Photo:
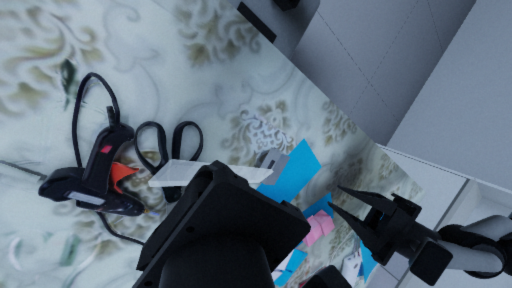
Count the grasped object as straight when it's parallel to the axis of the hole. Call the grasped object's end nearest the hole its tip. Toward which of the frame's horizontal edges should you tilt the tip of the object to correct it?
Toward the bottom edge
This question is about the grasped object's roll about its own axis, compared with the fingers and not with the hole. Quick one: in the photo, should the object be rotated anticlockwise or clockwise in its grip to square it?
It should be rotated anticlockwise in its grip.
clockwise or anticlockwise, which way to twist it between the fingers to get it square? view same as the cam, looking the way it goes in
anticlockwise
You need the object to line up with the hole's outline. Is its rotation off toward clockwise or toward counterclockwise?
It's off toward clockwise.
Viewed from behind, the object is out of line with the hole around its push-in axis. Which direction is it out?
Clockwise
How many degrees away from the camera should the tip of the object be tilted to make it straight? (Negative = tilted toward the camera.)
-3°
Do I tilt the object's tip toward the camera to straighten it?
Yes.
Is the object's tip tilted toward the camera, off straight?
No.
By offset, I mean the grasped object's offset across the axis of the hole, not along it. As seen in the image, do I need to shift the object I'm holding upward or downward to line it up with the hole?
upward
